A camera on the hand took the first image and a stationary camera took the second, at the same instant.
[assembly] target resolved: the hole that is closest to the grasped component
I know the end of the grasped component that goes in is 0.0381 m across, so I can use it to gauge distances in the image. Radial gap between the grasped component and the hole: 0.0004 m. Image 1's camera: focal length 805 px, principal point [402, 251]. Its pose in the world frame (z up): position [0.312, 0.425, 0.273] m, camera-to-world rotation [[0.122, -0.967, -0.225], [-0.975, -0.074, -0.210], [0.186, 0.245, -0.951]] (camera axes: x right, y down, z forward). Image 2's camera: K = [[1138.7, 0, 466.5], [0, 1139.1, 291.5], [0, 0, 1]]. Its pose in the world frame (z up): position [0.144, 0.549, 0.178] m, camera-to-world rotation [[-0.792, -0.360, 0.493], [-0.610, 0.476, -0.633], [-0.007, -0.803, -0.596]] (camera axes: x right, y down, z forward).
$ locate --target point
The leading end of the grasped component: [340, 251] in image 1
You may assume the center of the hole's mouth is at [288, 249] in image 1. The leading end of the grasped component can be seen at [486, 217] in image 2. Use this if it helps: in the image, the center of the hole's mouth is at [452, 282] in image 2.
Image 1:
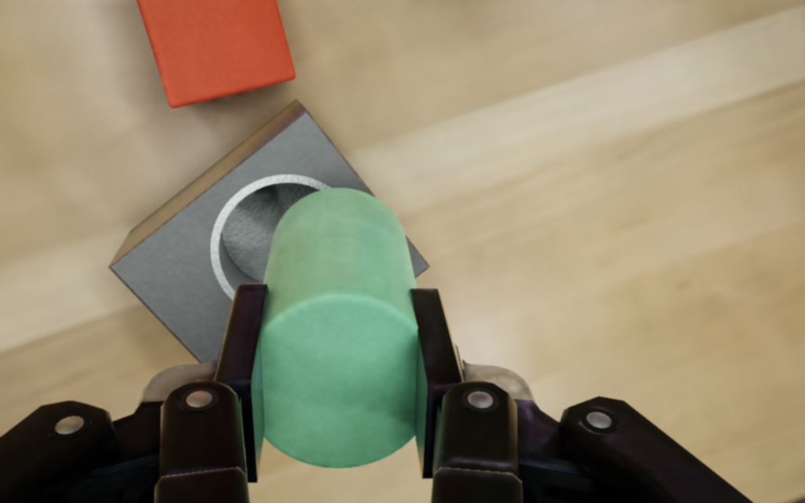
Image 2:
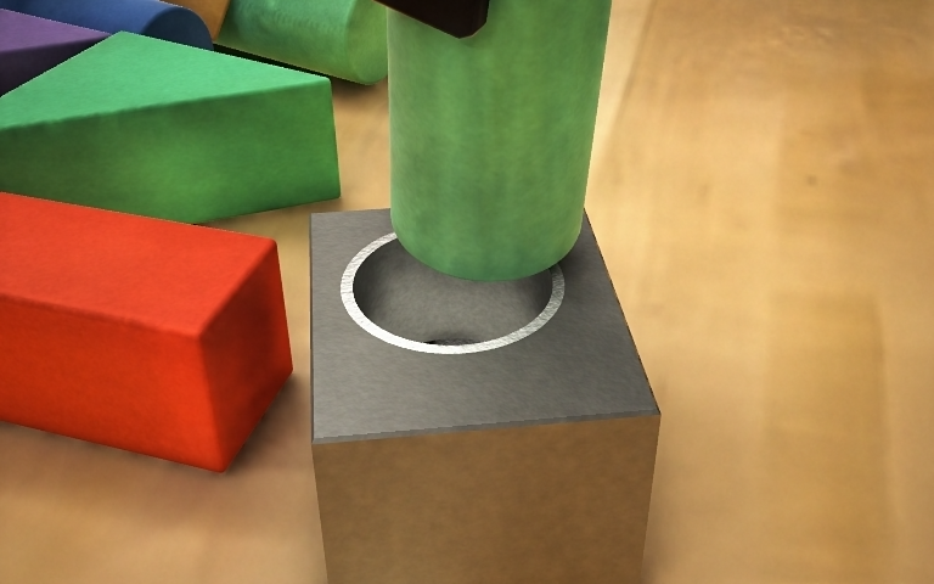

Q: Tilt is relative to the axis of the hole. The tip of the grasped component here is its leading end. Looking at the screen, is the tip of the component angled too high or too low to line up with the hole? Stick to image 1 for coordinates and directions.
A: Too high
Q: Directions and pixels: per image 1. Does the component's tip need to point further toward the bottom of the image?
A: Yes
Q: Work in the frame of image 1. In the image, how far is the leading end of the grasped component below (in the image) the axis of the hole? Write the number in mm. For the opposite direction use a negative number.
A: -0.5
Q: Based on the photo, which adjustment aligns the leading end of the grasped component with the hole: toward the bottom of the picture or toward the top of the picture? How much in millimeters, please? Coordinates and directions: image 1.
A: down, 0.5 mm
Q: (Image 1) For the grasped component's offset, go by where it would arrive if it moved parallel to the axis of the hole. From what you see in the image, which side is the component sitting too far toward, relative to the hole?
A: The right
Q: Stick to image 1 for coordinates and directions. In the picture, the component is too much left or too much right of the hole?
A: Too much right
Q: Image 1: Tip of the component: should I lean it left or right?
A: Left.
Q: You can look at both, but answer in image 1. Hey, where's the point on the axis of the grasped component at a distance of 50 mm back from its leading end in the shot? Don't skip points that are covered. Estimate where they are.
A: [339, 330]
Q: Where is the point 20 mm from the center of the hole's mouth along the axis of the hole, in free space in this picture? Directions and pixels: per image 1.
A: [292, 268]
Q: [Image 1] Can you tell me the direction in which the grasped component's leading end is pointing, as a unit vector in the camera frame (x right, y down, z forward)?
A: [-0.07, -0.35, 0.93]
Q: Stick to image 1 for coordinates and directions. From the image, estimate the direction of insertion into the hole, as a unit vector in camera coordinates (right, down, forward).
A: [-0.19, -0.25, 0.95]
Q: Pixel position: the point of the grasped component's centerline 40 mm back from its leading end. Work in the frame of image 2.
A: [495, 46]
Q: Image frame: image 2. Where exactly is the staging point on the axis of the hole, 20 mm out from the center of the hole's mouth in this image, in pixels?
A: [451, 194]
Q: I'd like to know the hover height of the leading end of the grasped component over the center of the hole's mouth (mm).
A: 7.0 mm
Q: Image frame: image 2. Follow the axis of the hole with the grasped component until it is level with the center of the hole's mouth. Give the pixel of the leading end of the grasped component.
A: [486, 246]
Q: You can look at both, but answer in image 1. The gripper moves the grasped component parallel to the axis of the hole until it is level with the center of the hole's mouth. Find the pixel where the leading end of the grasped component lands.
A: [337, 245]
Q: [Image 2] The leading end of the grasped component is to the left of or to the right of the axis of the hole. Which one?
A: right
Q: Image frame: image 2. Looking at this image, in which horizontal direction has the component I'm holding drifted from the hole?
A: To the right.
